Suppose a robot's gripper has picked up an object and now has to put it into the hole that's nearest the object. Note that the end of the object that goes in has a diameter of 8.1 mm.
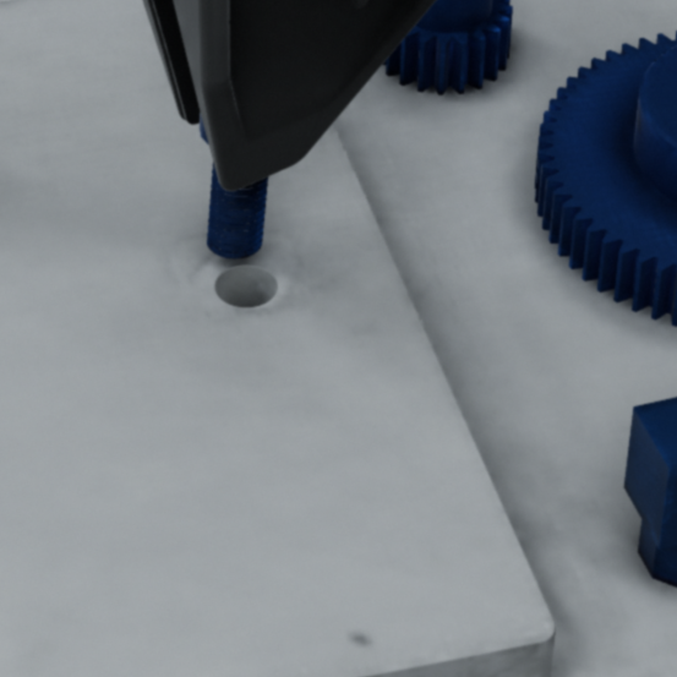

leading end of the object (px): (234, 242)
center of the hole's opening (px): (246, 285)
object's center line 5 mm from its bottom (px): (236, 215)
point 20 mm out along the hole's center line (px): (246, 180)
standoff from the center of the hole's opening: 2.4 mm
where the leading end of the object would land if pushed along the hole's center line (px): (234, 254)
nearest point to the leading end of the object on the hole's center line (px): (246, 273)
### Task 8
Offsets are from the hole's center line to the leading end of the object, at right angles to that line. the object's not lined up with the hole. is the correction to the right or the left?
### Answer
to the right
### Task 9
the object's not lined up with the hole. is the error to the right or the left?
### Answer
to the left
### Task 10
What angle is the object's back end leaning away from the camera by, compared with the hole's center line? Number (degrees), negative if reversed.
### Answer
2
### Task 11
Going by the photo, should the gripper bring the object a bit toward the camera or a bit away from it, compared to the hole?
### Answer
A bit toward the camera, 6.7 mm.
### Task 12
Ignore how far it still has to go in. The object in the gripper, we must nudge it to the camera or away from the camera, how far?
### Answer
To the camera, 6.7 mm.
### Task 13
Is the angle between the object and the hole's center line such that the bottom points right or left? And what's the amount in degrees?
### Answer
4 deg left
